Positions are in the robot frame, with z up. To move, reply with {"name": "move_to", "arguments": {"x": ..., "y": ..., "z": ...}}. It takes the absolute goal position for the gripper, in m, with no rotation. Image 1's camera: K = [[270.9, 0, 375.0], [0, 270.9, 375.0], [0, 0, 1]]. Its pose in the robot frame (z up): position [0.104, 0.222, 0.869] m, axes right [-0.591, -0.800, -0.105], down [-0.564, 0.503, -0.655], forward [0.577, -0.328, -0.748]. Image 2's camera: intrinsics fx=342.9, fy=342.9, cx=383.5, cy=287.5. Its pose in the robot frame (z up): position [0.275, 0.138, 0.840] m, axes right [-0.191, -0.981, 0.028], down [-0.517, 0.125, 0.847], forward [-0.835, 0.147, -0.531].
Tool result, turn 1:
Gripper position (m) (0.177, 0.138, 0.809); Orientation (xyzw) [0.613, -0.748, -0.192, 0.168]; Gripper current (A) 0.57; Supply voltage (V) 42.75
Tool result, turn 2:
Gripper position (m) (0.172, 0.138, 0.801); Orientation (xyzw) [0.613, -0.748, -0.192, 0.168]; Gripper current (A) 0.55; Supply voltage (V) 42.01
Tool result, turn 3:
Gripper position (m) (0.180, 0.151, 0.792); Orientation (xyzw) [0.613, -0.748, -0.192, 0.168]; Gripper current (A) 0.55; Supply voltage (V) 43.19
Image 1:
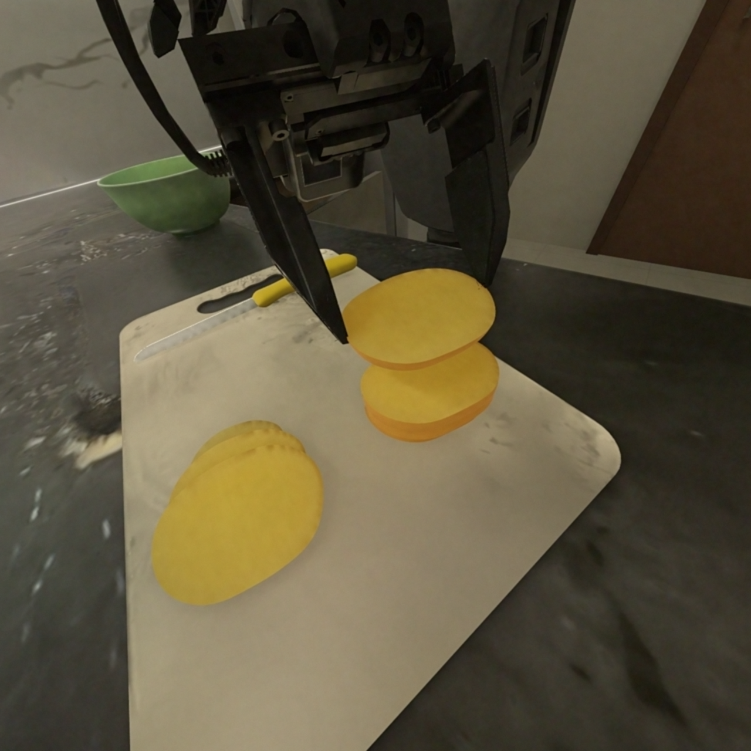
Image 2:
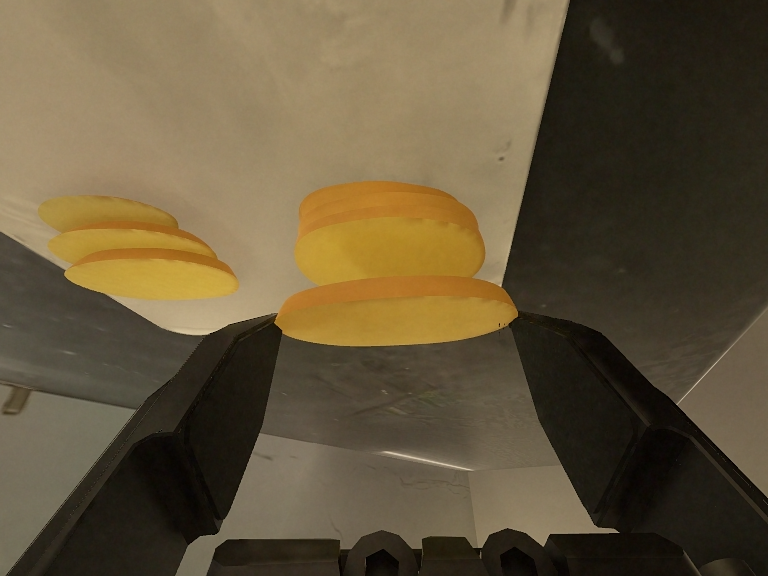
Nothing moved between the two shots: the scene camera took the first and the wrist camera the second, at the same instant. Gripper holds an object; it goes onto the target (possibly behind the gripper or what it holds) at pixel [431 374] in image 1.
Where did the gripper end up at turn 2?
(0.172, 0.138, 0.801)
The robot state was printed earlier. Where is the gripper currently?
(0.180, 0.151, 0.792)
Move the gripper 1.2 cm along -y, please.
{"name": "move_to", "arguments": {"x": 0.180, "y": 0.139, "z": 0.792}}
